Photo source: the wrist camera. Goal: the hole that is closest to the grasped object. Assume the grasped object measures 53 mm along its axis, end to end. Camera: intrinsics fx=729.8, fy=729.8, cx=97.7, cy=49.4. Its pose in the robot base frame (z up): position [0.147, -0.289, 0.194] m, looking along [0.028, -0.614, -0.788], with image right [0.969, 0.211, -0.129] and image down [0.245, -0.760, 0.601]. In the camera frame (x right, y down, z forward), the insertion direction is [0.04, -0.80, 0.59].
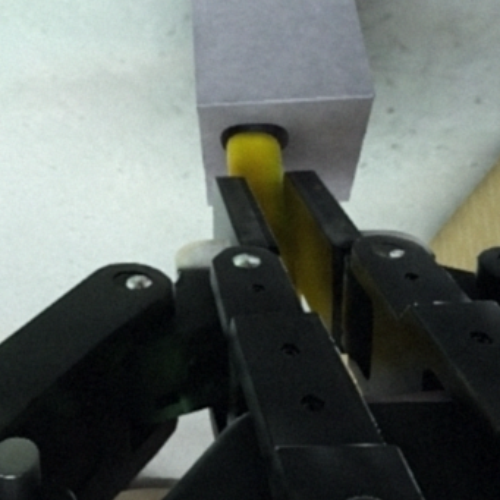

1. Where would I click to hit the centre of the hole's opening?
[254, 140]
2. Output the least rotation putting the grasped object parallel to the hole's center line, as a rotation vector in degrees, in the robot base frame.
[-7, -3, 0]
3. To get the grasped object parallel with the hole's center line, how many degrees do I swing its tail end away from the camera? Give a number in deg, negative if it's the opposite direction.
-8
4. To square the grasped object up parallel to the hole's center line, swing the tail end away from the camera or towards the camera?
Towards
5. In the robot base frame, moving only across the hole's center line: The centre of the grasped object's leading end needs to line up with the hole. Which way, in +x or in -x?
+x
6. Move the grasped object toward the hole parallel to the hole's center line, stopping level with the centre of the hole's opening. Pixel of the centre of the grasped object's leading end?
[252, 136]
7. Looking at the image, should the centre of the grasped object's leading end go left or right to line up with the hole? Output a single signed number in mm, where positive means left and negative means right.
0
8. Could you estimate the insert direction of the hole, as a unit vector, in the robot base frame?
[-0.14, 0.25, -0.96]
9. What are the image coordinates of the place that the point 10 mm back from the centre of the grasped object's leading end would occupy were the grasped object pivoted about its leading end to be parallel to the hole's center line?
[255, 174]
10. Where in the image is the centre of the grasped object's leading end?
[252, 137]
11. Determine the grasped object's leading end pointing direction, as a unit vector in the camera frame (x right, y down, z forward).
[0.01, -0.88, 0.48]
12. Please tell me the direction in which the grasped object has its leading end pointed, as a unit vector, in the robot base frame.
[-0.19, 0.38, -0.91]
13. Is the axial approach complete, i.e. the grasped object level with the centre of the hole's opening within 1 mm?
Yes
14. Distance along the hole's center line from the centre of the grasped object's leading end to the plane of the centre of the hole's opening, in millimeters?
0 mm
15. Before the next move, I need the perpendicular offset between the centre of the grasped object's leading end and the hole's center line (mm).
2
